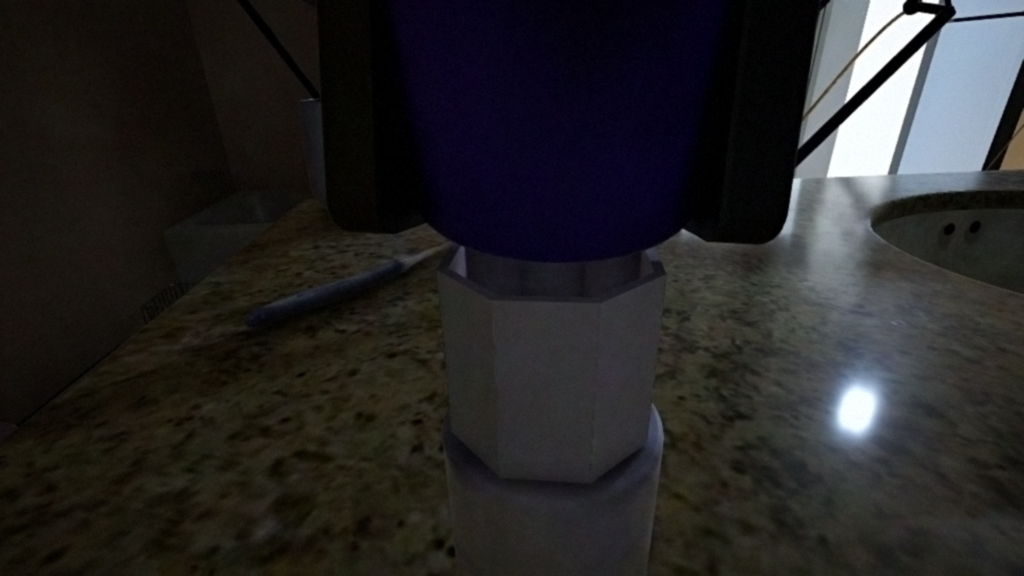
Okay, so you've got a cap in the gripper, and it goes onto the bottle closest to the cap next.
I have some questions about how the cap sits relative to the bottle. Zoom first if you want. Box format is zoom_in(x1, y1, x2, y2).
zoom_in(270, 0, 770, 500)
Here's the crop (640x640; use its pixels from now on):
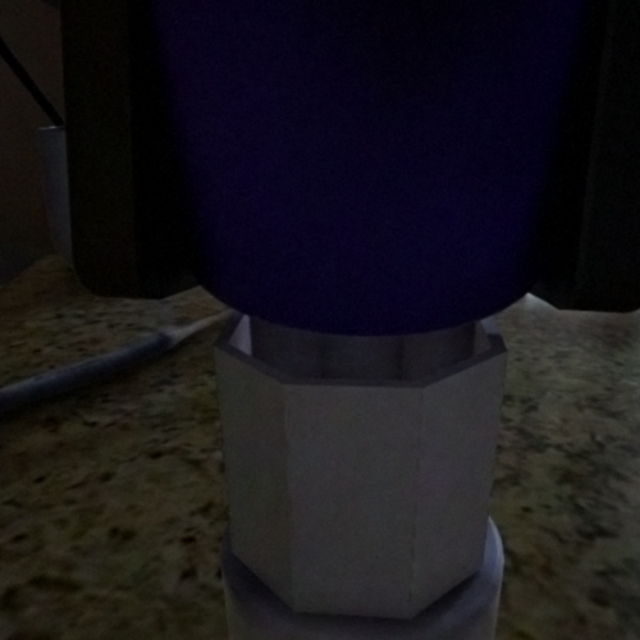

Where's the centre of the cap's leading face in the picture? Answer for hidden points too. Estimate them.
(362, 256)

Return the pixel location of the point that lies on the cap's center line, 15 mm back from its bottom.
(367, 106)

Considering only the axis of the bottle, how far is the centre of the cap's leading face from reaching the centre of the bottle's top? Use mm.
7.1 mm

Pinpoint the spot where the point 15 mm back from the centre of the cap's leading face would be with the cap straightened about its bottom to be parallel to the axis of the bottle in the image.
(363, 102)

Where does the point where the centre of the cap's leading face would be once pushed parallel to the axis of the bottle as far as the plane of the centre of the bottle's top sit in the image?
(361, 319)

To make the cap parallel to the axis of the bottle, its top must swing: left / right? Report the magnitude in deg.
1° left

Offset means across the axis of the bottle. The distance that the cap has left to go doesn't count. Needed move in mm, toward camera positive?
1.8 mm

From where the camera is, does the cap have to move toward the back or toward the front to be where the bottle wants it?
front

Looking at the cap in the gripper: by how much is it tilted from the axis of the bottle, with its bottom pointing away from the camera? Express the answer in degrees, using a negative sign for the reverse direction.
10

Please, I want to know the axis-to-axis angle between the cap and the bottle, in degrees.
10
